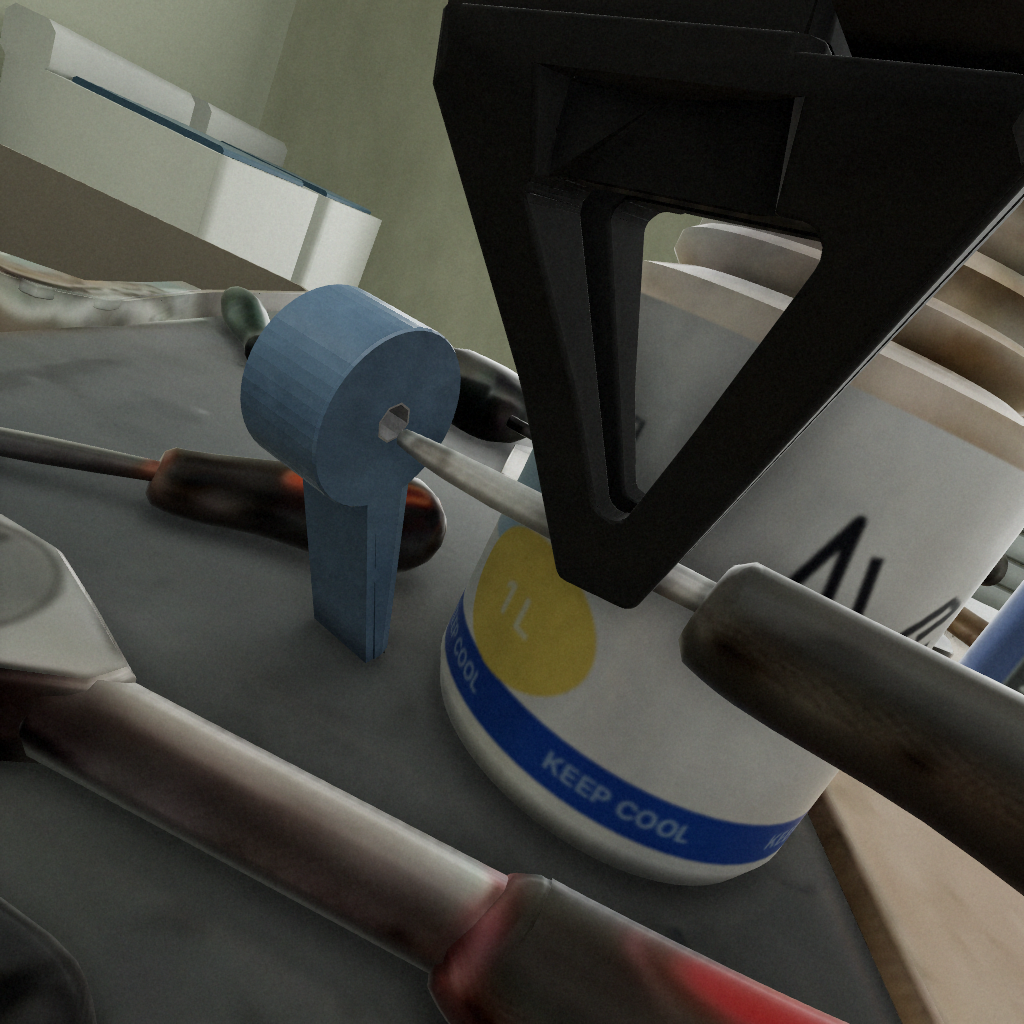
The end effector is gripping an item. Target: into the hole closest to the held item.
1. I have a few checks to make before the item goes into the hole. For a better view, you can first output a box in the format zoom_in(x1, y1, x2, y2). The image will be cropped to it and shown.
zoom_in(350, 370, 540, 560)
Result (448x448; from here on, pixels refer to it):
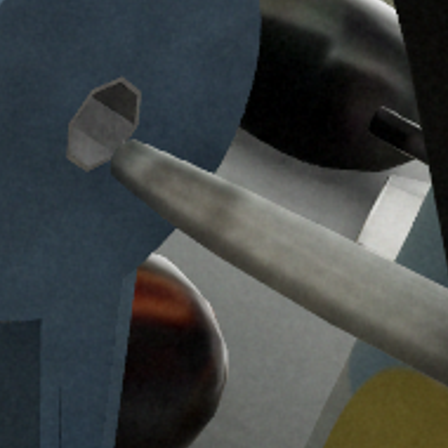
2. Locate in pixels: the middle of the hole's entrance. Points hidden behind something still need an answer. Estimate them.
[104, 124]
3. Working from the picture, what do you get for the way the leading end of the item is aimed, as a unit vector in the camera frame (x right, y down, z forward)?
[-0.80, -0.47, 0.37]
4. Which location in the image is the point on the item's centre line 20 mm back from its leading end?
[311, 267]
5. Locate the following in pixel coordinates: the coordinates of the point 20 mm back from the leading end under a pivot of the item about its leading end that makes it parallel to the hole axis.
[301, 277]
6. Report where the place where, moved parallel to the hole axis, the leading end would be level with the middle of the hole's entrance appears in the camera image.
[90, 136]
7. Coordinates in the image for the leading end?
[120, 157]
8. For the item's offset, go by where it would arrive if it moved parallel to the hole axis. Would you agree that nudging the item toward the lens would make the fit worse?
Yes
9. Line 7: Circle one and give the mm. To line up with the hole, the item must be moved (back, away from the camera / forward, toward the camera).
Back, away from the camera, 0.7 mm
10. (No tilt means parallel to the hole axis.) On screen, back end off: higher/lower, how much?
Higher, 3°
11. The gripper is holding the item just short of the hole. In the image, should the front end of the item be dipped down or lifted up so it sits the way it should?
up
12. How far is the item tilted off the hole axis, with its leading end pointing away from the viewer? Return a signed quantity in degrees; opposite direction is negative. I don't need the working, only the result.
-1
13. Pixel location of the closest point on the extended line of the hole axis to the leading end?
[134, 144]
